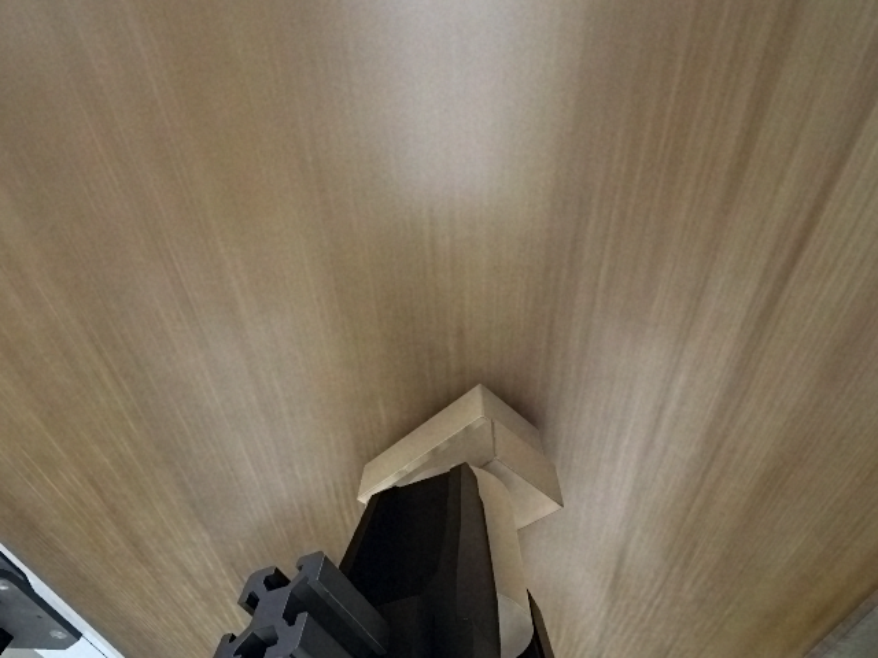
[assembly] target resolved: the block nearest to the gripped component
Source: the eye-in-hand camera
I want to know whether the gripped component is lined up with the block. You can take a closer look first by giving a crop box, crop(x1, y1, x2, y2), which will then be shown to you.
crop(130, 138, 650, 658)
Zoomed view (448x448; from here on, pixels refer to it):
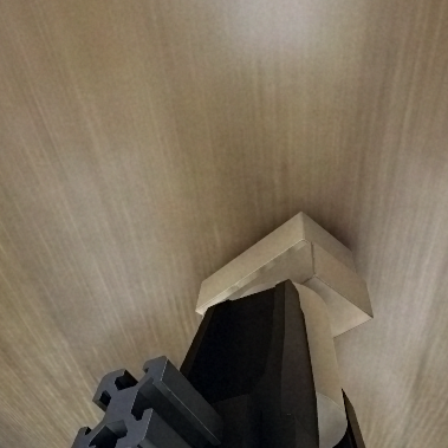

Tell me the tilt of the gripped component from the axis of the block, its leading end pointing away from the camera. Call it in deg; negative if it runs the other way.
7

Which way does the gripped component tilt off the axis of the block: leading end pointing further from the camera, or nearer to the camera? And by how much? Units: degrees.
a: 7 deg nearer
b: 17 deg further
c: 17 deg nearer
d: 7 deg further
d

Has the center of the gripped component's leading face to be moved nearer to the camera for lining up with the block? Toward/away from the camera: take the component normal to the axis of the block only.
No

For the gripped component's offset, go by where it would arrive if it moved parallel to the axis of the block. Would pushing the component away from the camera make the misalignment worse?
No

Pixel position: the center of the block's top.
(280, 334)

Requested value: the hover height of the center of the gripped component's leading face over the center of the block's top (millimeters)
7.4 mm

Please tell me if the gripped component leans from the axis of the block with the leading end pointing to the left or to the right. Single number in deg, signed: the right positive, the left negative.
-1

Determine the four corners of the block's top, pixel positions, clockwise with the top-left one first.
(194, 348), (315, 274), (375, 318), (253, 379)

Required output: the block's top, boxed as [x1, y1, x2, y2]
[194, 274, 375, 379]

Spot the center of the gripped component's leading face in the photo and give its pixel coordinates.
(281, 315)

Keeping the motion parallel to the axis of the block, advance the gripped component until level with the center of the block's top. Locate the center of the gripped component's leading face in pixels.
(281, 294)

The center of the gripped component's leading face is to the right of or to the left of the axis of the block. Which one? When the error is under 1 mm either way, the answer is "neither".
neither

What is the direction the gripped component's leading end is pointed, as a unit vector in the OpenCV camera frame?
[0.02, -0.45, 0.89]

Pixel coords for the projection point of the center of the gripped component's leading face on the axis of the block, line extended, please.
(279, 354)
